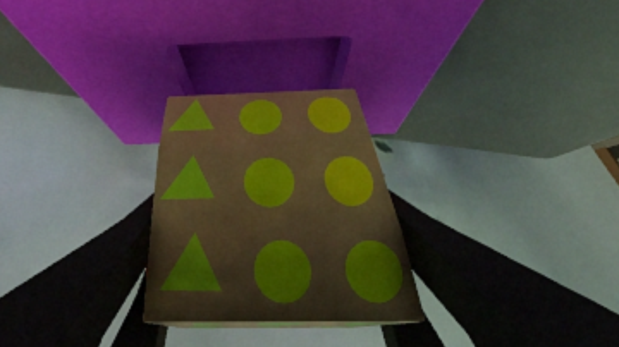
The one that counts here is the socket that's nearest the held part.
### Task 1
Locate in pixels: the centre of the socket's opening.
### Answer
[261, 91]
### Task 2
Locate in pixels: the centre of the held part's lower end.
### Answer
[263, 136]
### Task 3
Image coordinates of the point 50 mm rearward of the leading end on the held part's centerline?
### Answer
[269, 299]
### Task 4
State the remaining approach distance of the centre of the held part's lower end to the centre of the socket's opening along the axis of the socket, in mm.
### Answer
20 mm
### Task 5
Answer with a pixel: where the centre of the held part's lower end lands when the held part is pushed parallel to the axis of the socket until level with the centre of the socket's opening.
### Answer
[261, 91]
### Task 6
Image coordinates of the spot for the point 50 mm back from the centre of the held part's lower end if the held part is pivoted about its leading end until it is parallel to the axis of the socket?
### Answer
[270, 300]
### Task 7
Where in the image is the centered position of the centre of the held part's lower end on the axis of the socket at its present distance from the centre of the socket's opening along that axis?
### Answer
[263, 136]
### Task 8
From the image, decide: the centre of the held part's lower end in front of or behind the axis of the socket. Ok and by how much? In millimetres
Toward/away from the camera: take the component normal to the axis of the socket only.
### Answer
0 mm
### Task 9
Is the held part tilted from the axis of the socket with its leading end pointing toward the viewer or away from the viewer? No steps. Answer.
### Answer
Away
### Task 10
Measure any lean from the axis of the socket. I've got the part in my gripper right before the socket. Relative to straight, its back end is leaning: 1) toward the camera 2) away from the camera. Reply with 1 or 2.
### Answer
1
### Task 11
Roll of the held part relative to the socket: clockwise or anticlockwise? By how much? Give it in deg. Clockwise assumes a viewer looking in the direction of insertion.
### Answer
0°
